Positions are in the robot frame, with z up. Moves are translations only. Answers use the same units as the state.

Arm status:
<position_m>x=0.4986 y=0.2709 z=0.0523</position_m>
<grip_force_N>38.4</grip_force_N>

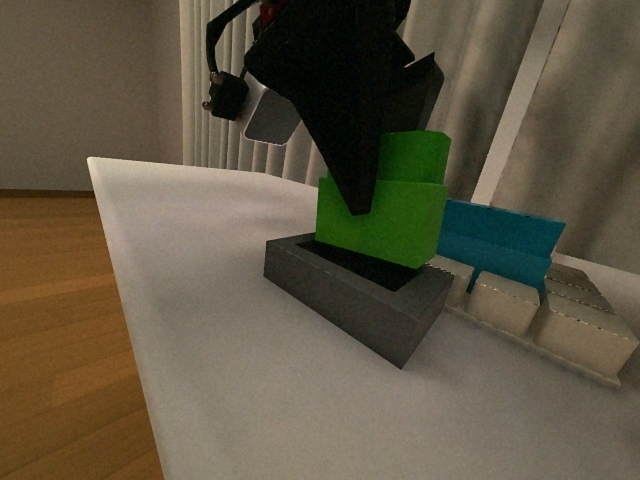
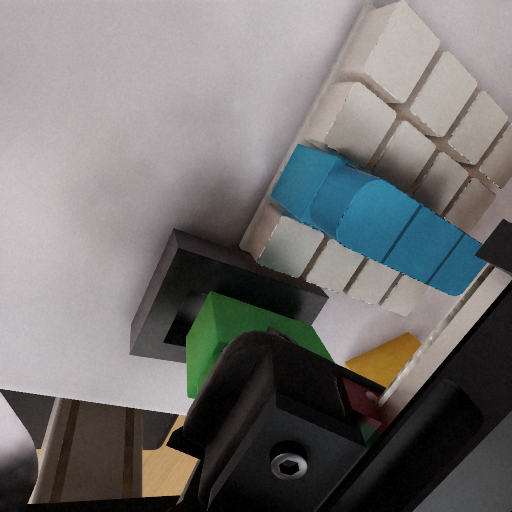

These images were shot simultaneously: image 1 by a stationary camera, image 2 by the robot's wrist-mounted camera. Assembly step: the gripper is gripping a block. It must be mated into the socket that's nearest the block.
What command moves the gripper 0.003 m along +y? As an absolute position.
x=0.4986 y=0.2739 z=0.0523
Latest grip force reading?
38.4 N
